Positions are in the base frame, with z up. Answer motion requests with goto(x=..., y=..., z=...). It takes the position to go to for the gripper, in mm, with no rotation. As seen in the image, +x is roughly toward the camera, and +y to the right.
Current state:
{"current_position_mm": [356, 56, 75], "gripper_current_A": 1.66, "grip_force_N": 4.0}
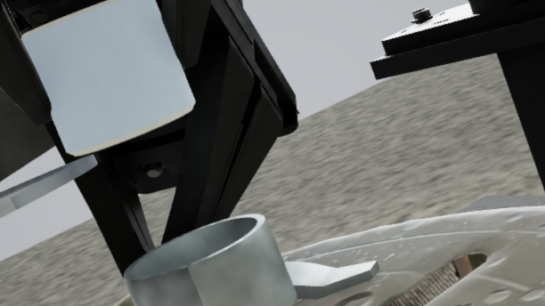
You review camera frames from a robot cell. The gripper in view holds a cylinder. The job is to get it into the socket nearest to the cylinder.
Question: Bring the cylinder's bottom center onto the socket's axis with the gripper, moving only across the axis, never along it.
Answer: goto(x=354, y=59, z=75)

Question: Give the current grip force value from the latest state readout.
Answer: 4.0 N
